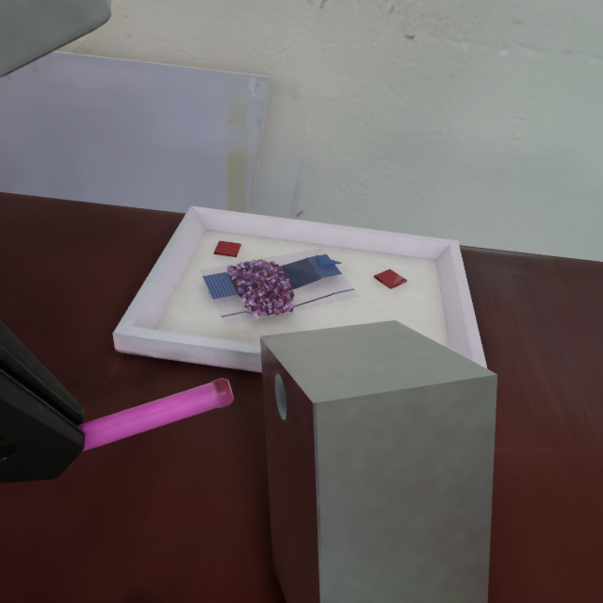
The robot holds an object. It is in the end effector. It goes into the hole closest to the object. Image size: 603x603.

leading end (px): (230, 389)
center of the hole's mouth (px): (280, 396)
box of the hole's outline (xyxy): [275, 373, 286, 419]
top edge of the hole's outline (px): (277, 373)
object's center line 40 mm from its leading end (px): (89, 435)
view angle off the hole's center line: 78°
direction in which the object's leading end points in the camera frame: [0.95, -0.29, 0.11]
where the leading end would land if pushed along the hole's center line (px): (277, 382)
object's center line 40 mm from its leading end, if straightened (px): (78, 411)
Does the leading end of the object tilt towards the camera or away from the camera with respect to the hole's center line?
towards
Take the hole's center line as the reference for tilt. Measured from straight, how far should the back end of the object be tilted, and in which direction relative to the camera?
11°, toward the camera
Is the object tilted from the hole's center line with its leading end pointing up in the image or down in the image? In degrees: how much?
up, 10°
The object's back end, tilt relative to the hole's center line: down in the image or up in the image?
down
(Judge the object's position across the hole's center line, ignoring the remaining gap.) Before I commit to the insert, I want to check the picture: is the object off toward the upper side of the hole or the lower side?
It's off toward the upper side in the picture.
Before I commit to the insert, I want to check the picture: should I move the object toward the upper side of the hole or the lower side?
Move it toward the lower side in the picture.
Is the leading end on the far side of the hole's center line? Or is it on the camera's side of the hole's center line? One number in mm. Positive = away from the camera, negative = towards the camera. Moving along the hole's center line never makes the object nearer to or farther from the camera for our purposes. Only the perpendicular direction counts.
2
